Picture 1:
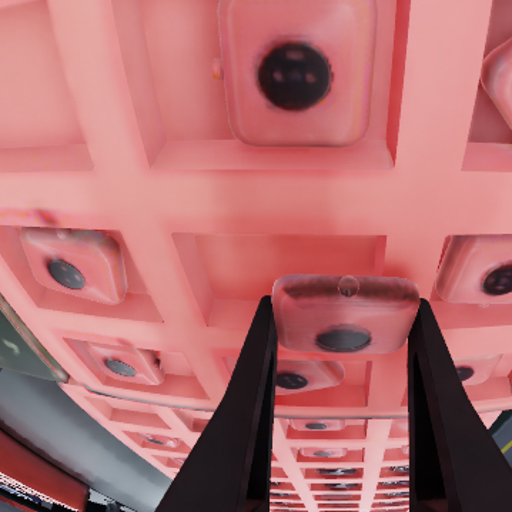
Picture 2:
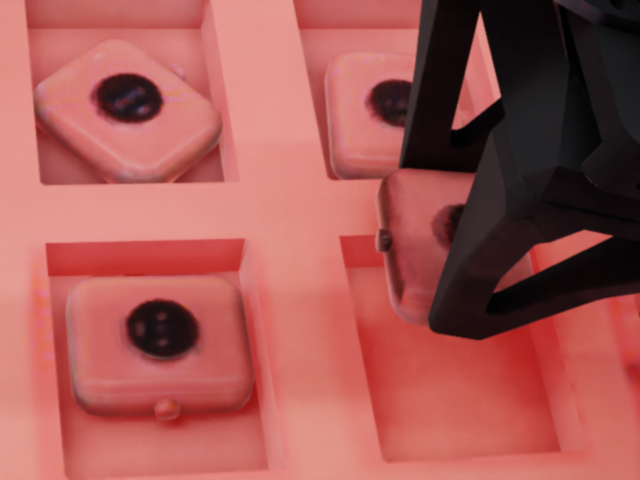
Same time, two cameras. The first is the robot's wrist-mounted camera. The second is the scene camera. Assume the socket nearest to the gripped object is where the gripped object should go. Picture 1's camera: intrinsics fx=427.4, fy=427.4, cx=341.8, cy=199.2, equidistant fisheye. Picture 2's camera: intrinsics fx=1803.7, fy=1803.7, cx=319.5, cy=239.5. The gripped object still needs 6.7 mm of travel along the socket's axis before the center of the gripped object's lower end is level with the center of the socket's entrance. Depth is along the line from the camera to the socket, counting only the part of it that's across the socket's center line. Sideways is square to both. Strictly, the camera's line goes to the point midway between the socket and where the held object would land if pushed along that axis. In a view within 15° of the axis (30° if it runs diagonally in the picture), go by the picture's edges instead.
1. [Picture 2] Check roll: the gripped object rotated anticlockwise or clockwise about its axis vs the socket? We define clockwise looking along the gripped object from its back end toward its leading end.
clockwise
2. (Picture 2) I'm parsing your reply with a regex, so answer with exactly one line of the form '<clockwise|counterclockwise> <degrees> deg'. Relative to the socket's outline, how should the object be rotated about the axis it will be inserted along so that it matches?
counterclockwise 3 deg
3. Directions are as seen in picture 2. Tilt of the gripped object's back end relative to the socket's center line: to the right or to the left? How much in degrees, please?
4 degrees right
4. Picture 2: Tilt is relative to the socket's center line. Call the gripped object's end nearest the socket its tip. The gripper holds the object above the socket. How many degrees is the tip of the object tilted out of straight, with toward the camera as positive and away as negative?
+2°
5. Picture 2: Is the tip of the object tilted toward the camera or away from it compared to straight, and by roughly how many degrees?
Toward the camera, 2°
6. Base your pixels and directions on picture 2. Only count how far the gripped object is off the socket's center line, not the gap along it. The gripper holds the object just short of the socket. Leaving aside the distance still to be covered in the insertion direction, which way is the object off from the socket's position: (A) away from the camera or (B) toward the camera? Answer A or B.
A
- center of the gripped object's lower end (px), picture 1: (343, 306)
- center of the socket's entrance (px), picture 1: (283, 288)
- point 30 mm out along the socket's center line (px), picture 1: (275, 374)
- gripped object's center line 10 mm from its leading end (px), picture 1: (343, 335)
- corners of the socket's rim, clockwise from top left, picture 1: (170, 231), (389, 233), (375, 330), (205, 326)
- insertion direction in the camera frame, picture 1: [-0.02, -0.64, 0.77]
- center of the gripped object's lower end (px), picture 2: (450, 257)
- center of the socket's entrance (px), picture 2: (459, 340)
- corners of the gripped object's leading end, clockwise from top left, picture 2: (370, 182), (504, 192), (533, 335), (392, 328)
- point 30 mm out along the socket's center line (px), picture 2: (492, 267)
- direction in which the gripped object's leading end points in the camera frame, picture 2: [-0.25, 0.57, 0.78]
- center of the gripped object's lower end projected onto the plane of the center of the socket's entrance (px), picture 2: (444, 273)
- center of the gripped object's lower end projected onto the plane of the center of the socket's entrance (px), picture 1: (343, 289)
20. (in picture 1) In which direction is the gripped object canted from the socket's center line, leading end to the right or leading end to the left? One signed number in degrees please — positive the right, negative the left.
0
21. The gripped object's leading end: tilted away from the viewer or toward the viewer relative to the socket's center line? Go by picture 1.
toward
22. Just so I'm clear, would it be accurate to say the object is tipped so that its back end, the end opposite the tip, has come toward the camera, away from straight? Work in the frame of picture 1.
No
